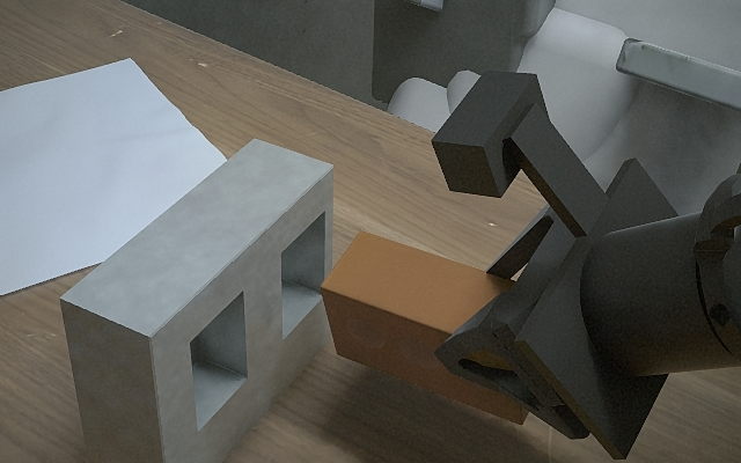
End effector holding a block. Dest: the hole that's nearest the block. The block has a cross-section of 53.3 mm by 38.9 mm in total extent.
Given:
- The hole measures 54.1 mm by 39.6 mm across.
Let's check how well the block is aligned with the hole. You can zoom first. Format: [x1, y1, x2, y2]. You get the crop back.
[180, 130, 460, 410]
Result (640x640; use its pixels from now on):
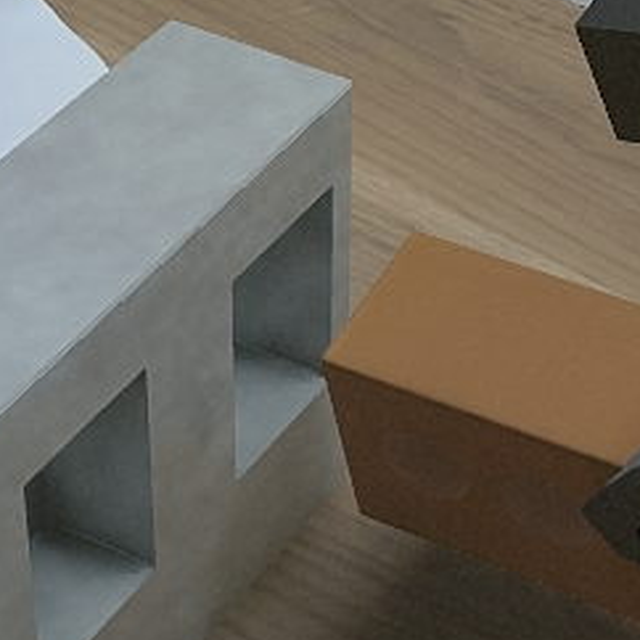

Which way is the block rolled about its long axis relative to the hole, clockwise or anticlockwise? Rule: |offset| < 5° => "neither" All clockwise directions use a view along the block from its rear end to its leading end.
Anticlockwise

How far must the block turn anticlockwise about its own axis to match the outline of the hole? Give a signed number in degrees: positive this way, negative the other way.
-14

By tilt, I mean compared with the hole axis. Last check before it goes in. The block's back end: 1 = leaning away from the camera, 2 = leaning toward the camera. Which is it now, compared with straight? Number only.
2

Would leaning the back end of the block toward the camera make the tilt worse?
Yes

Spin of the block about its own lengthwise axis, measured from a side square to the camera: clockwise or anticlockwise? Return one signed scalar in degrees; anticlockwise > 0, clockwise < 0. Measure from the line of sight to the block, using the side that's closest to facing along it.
-33

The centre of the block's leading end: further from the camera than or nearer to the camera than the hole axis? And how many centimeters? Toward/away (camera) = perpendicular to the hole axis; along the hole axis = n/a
Further, 0.60 cm

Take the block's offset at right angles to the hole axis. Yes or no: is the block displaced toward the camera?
No

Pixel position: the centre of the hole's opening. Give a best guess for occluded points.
(284, 333)

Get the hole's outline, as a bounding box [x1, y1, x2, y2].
[231, 183, 332, 482]

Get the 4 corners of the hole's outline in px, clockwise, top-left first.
(231, 282), (332, 183), (331, 379), (236, 482)

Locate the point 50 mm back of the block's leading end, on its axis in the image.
(595, 447)

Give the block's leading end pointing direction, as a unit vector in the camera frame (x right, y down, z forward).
[-0.87, -0.28, 0.41]

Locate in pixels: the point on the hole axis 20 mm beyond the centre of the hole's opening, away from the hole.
(365, 364)

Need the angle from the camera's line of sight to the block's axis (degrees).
66°

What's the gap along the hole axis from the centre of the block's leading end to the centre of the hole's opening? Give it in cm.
2.22 cm

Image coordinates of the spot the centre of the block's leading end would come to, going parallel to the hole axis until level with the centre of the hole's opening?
(294, 338)
